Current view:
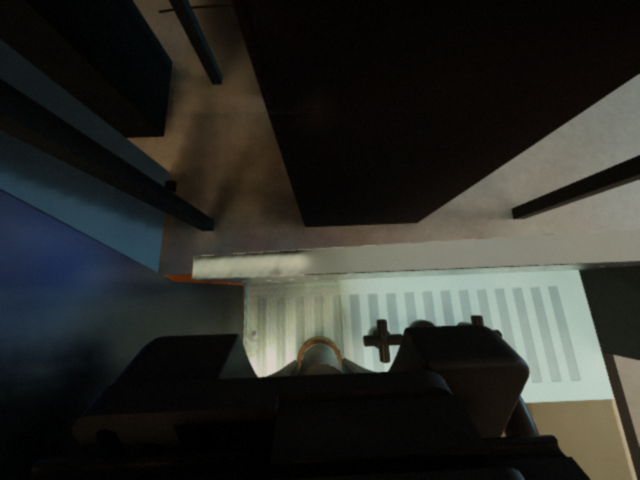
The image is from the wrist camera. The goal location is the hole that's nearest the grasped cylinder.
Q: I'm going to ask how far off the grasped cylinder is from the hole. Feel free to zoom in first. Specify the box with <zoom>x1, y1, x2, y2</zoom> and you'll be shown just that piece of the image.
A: <zoom>270, 310, 370, 410</zoom>
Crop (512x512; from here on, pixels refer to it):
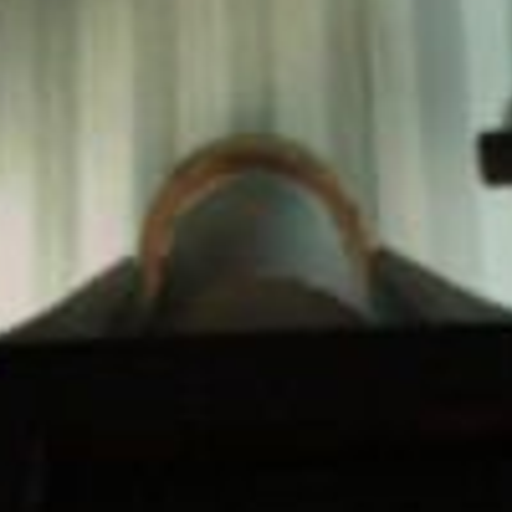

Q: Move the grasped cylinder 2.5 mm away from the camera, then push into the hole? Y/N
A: No. Swing the grasped cylinder's tail end 6° away from the camera, pivoting on its leading end. Then make that move, and slide it straight in.

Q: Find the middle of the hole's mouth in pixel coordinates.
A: (253, 276)

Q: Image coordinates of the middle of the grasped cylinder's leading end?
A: (253, 269)

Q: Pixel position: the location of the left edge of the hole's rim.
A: (156, 277)

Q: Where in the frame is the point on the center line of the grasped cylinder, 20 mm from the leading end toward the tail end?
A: (255, 294)

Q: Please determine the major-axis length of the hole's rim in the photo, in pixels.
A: 210

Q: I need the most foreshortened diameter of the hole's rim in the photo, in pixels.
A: 190

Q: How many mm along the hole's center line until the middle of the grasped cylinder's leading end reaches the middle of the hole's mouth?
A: Can't tell exactly from this far: about 0 to 17 mm. A closer look would help.

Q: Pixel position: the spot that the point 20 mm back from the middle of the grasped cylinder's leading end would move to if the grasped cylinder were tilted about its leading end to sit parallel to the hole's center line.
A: (254, 311)

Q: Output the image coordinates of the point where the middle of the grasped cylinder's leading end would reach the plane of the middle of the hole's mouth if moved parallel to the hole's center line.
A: (253, 260)
